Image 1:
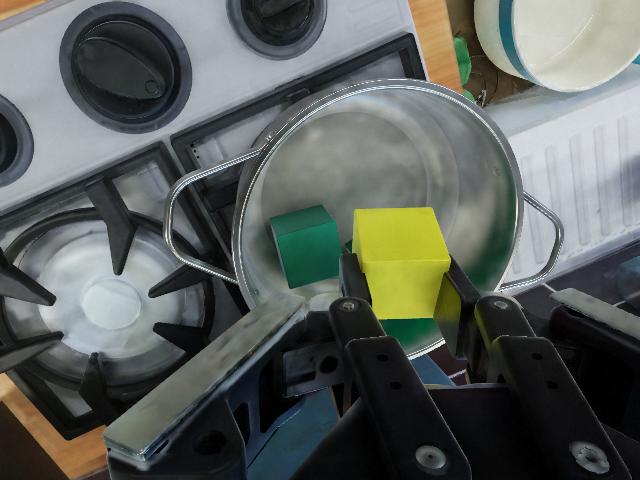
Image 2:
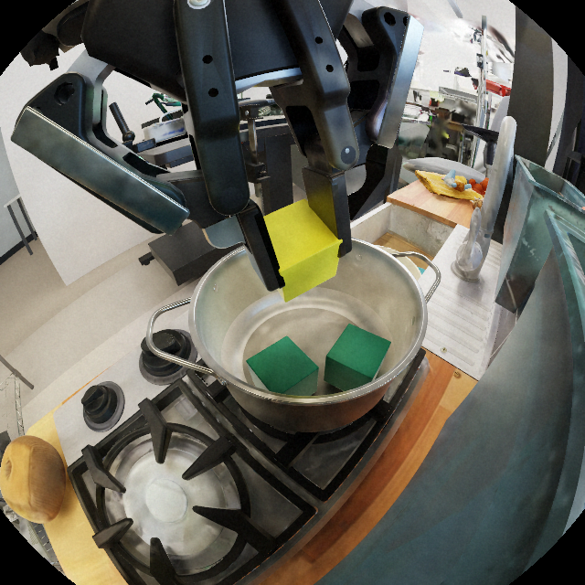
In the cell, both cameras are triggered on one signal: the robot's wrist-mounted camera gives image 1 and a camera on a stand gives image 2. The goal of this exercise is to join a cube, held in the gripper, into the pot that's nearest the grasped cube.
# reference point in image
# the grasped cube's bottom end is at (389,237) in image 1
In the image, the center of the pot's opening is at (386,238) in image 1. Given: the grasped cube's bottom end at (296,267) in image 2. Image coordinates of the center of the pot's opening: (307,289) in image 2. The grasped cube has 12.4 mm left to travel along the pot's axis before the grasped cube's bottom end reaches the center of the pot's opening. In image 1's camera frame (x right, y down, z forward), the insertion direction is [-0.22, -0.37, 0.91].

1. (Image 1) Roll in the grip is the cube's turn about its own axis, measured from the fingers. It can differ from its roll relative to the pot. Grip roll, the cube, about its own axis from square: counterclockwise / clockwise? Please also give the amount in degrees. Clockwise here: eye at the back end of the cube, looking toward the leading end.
counterclockwise, 1°
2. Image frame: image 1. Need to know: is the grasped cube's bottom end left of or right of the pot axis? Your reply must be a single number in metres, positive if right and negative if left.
-0.0034
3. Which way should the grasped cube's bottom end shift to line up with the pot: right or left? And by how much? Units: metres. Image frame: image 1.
right, 0.0034 m
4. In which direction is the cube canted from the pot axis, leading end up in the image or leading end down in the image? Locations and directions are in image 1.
up
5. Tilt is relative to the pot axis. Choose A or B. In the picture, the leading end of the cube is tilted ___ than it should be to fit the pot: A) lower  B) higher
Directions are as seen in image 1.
B
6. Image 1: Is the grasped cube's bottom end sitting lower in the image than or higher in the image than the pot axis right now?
higher
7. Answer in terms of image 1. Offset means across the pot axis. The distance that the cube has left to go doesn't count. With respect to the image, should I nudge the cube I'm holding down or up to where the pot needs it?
down
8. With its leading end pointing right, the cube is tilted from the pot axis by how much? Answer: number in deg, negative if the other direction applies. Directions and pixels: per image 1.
10
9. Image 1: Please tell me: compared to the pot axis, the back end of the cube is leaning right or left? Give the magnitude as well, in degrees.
left, 10°
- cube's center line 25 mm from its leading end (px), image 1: (400,283)
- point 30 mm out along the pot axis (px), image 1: (414,268)
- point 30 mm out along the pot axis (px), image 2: (307,240)
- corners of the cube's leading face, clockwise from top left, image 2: (258,259), (305,236), (336,275), (285,303)
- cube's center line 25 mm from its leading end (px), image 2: (294,236)
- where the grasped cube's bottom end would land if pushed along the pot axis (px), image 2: (297,285)
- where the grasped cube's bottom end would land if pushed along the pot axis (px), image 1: (379,226)
